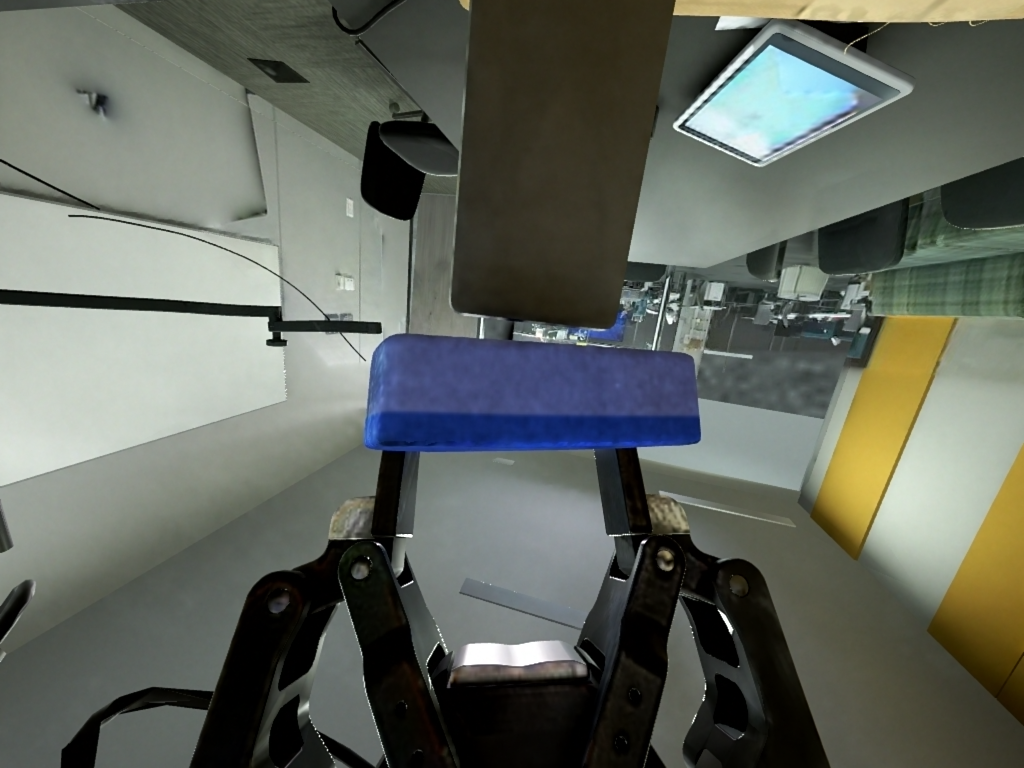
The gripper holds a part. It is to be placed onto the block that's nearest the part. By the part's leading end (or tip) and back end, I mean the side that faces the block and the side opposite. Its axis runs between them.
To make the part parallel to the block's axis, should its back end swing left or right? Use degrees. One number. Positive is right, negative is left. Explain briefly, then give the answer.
Leading end at [512, 391]
20 mm back along its center line: [512, 449]
If it were straight, that would be at [506, 443]
The difference has a component of 6.9 px right
At about 2.85 px/mm, that's 6.9 / 2.85 = 2.4 mm
Its back end leans asin(2.4 / 20) = 7° that way, so its leading end points left
Answer: -7

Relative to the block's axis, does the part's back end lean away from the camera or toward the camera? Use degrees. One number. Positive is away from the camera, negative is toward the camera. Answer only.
-26

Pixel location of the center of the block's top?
[527, 320]

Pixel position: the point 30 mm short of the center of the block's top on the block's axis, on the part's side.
[516, 406]

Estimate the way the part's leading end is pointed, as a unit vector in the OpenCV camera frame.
[0.00, -0.98, 0.21]

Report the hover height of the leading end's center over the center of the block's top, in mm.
24.6 mm

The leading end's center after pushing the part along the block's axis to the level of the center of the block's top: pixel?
[521, 320]
